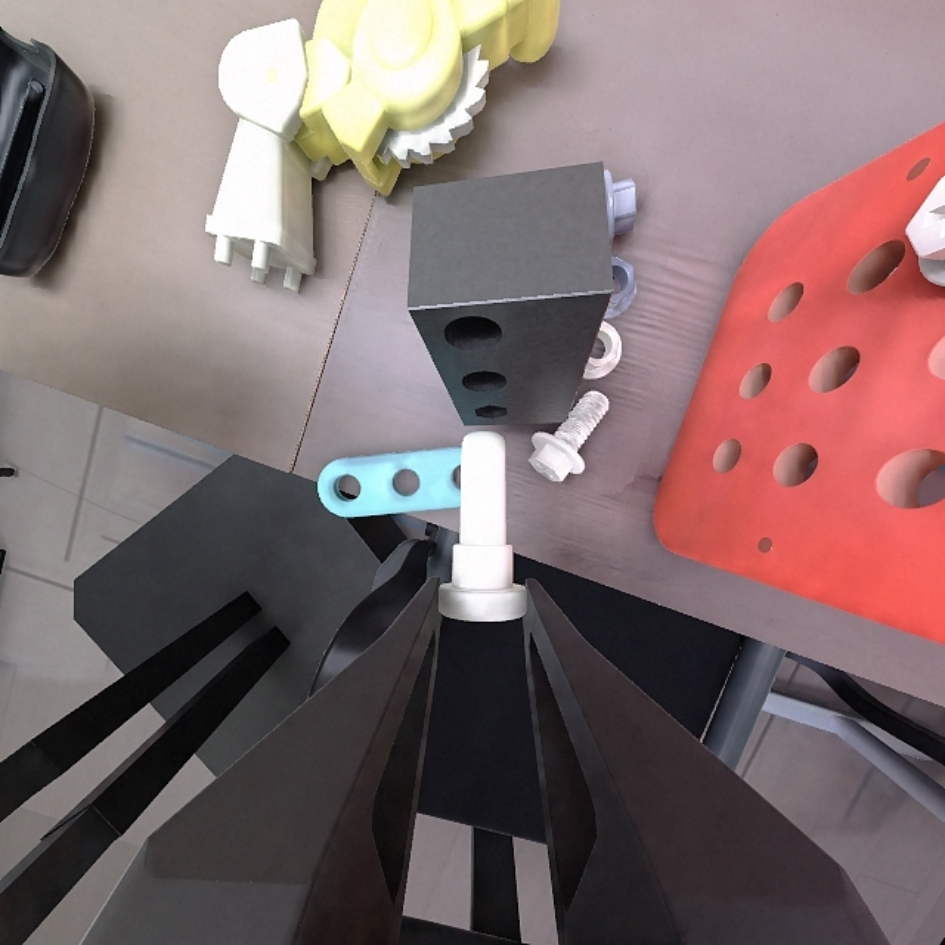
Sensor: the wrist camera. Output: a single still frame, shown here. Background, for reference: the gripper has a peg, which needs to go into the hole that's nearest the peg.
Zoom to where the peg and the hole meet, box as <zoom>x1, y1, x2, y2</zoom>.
<zoom>380, 340, 680, 640</zoom>
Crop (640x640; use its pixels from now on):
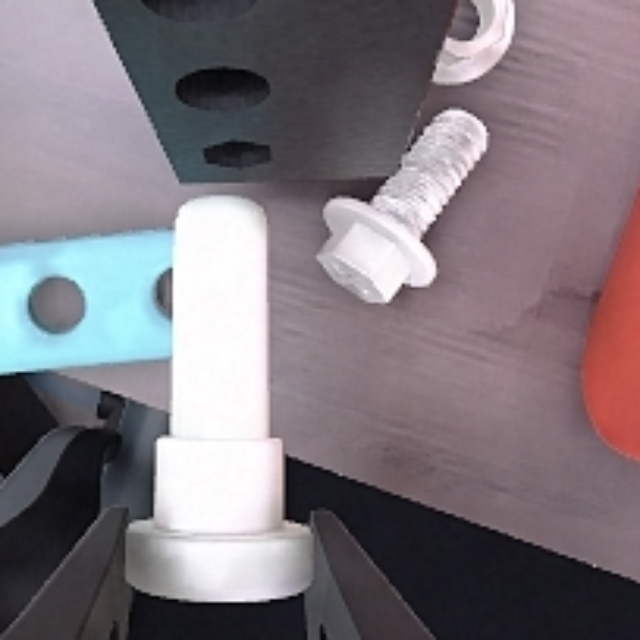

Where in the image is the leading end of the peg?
(221, 205)

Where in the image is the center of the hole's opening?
(222, 90)

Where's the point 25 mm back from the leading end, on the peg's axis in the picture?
(219, 365)

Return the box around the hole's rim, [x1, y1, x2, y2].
[174, 67, 270, 111]

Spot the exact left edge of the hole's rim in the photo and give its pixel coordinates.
(174, 91)

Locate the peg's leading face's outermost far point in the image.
(221, 218)

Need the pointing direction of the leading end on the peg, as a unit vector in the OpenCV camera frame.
[0.01, -0.98, 0.19]

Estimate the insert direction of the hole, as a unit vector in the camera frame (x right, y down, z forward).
[0.01, -0.98, 0.21]

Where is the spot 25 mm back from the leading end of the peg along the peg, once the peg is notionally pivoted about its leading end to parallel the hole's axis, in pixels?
(220, 365)

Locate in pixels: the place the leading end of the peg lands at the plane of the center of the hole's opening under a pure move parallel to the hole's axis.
(221, 89)
